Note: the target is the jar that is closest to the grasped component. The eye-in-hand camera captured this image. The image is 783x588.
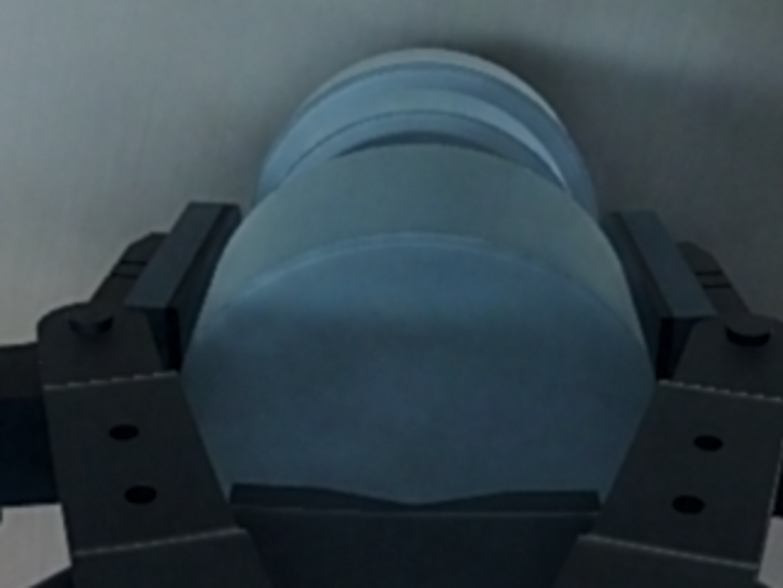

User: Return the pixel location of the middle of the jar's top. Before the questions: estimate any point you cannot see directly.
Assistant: (420, 276)
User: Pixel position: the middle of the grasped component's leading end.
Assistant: (419, 337)
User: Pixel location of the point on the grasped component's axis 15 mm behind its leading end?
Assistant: (417, 408)
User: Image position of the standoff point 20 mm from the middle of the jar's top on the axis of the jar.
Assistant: (417, 329)
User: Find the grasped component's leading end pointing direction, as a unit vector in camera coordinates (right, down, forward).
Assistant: [0.01, -0.29, 0.96]
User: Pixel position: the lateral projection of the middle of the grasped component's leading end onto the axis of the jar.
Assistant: (419, 292)
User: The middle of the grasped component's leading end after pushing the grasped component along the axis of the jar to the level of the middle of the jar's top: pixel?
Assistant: (420, 319)
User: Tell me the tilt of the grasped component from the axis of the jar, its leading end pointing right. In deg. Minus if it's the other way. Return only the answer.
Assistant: -1
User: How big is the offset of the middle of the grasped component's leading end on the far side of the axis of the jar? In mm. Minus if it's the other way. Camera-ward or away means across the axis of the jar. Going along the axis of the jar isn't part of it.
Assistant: +6.0
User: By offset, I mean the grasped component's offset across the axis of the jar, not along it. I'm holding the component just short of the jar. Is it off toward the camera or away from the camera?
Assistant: It's off away from the camera.
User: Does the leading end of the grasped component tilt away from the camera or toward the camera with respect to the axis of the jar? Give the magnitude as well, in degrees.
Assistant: Toward, 12 degrees
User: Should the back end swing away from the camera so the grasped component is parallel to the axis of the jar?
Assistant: No
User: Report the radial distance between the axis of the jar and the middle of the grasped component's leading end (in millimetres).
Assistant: 6.0 mm
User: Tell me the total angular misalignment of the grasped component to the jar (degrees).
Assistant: 12 degrees
